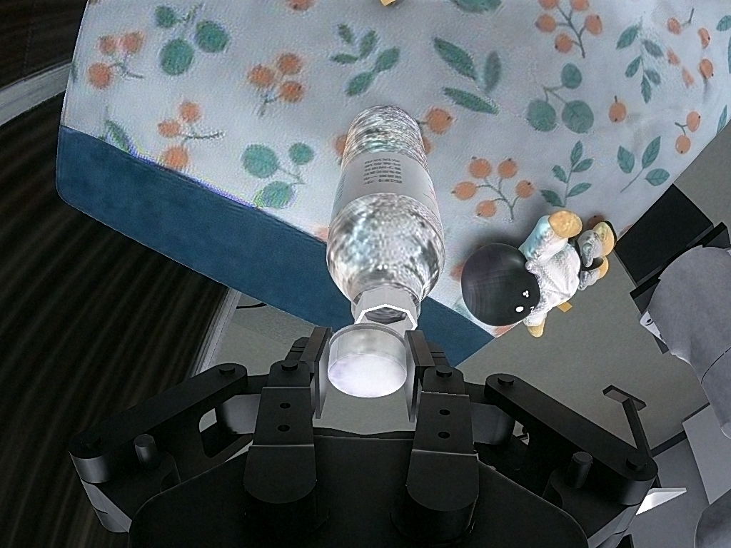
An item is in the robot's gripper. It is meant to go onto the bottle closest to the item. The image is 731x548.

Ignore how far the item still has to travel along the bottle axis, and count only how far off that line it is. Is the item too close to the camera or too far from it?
Too far

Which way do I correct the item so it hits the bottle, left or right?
right

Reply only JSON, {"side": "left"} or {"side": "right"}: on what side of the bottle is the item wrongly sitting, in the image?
{"side": "left"}

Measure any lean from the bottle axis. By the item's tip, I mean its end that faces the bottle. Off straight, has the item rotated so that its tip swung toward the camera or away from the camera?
Away from the camera

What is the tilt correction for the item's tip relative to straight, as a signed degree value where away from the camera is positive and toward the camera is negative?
-2°

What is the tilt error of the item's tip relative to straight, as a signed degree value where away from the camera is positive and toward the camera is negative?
+2°
